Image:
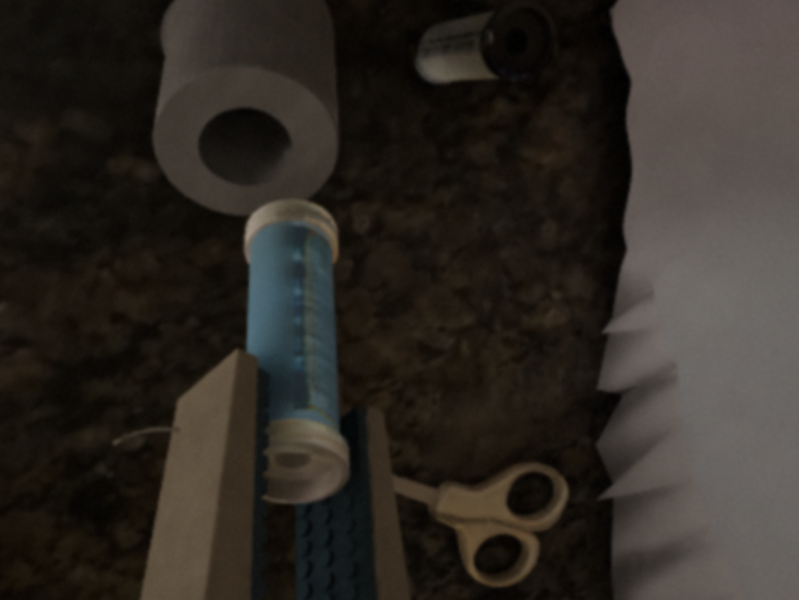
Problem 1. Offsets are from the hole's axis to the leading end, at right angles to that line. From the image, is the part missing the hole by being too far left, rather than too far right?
No

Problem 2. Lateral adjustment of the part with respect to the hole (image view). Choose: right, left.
Left

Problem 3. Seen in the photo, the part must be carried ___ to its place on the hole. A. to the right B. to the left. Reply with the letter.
B

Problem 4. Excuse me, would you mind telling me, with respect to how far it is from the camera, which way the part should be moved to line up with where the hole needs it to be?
Farther from the camera

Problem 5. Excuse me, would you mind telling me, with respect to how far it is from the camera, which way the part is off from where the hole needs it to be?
Too near the camera
